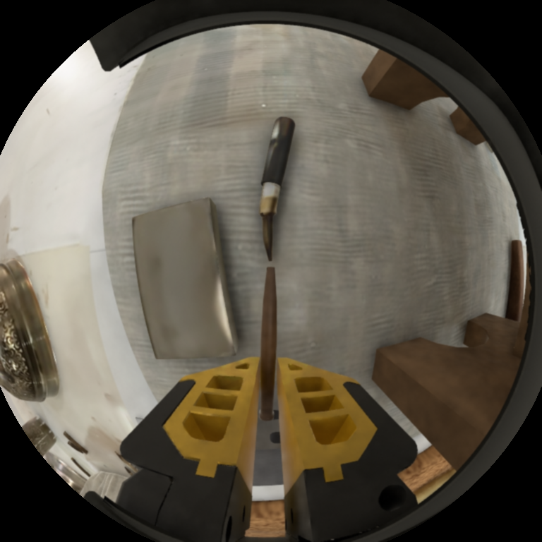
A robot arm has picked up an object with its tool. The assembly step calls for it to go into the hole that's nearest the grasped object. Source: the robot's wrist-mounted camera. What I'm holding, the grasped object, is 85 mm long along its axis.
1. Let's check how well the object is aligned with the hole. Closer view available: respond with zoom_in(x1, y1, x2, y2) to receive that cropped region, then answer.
zoom_in(220, 370, 330, 480)
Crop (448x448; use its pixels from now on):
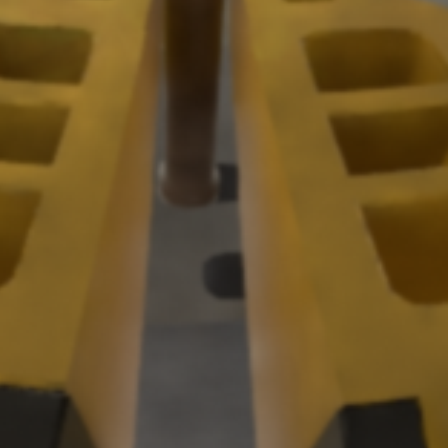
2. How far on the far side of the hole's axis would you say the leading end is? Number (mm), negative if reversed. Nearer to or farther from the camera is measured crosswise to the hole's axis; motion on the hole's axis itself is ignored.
0
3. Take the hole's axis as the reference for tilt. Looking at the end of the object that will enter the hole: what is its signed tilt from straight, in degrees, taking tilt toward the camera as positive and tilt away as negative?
-10.2°
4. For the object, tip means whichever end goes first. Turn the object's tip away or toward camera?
toward
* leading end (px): (188, 189)
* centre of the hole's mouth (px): (236, 275)
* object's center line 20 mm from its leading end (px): (191, 101)
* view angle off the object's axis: 34.9 deg
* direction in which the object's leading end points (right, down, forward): [-0.03, 0.97, 0.24]
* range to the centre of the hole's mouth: 13.9 cm
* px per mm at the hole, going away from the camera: 4.6
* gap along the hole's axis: 20 mm
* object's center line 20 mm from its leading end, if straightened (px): (190, 83)
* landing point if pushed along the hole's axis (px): (187, 275)
